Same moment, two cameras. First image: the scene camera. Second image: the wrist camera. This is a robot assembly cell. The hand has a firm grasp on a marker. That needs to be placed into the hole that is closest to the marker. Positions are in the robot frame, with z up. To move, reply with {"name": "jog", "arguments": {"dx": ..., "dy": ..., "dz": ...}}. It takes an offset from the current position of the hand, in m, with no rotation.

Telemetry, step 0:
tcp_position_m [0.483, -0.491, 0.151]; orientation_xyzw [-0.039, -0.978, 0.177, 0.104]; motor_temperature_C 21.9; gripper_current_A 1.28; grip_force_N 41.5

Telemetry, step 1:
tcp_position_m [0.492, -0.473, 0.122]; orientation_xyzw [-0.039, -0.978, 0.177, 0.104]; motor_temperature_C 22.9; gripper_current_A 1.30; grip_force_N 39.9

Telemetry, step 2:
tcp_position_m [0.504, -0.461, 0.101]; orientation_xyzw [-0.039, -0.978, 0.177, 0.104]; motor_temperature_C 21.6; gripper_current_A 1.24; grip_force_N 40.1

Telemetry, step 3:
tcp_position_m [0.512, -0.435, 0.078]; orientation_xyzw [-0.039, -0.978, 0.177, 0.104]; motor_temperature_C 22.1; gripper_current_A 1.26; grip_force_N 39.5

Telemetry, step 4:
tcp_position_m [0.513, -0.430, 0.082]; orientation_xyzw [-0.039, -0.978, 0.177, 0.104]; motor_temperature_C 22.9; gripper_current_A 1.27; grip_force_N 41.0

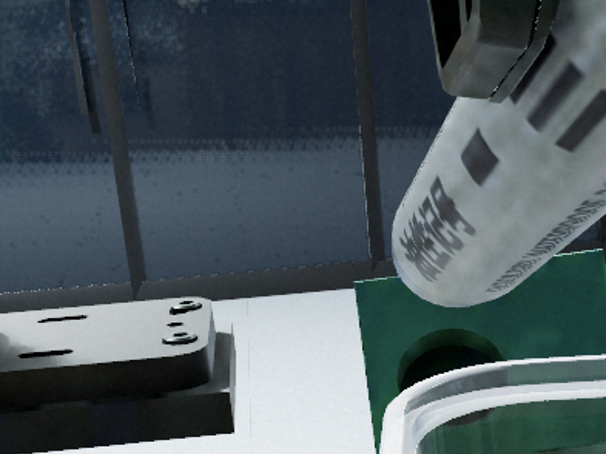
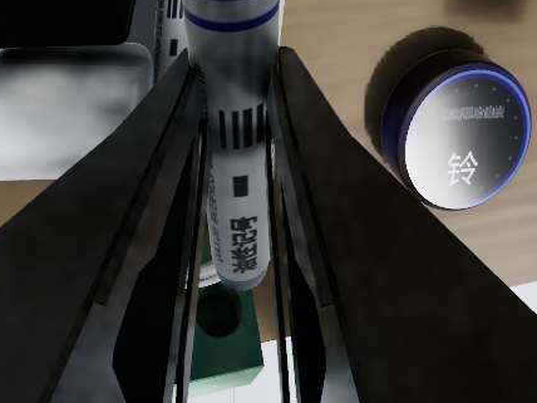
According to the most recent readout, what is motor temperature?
22.9 C
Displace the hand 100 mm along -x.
{"name": "jog", "arguments": {"dx": -0.100, "dy": 0.000, "dz": 0.000}}
